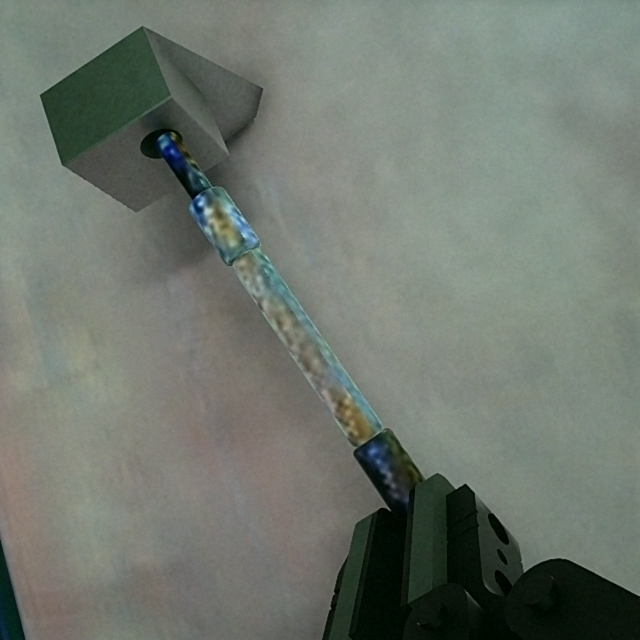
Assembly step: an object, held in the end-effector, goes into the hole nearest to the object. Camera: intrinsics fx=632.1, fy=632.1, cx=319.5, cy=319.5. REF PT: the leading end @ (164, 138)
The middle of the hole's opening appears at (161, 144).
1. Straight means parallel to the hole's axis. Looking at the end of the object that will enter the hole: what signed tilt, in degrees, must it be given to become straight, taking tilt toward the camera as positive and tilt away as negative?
-9°

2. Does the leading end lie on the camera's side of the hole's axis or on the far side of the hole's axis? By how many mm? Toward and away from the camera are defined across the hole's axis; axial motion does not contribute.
3.2 mm to the camera's side

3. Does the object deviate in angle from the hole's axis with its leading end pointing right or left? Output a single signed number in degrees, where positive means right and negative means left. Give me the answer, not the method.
-12

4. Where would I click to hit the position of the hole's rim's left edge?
(140, 151)

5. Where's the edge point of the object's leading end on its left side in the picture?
(154, 144)

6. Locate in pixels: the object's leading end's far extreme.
(166, 144)

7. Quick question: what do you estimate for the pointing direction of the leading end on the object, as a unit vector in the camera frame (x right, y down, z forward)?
[-0.56, -0.81, 0.15]

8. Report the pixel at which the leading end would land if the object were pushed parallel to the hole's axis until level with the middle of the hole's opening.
(163, 134)
